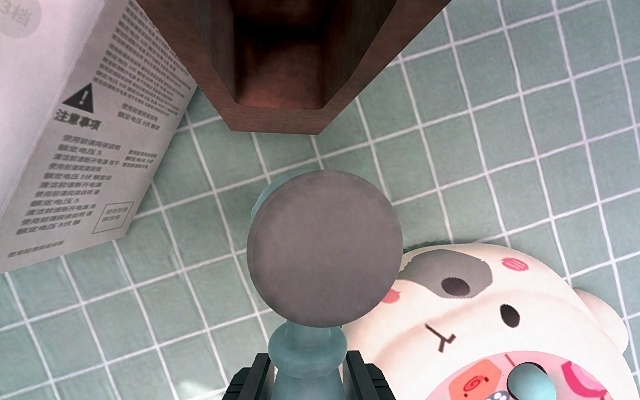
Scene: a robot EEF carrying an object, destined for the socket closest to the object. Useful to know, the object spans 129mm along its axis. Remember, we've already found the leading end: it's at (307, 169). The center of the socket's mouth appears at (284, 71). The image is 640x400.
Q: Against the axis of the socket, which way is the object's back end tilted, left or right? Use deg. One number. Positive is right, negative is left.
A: 0.2
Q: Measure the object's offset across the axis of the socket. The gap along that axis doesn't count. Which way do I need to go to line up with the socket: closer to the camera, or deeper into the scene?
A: Closer to the camera.
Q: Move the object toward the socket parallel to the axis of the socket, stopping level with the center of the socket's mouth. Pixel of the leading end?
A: (307, 79)
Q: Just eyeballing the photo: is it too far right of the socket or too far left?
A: It's too far right.
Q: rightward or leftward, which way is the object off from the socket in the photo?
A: rightward
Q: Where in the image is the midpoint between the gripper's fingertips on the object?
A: (308, 384)
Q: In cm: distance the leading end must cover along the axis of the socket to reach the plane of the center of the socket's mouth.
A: 3.0 cm
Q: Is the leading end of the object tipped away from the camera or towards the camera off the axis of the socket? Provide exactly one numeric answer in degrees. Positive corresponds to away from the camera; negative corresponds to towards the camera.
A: -0.7
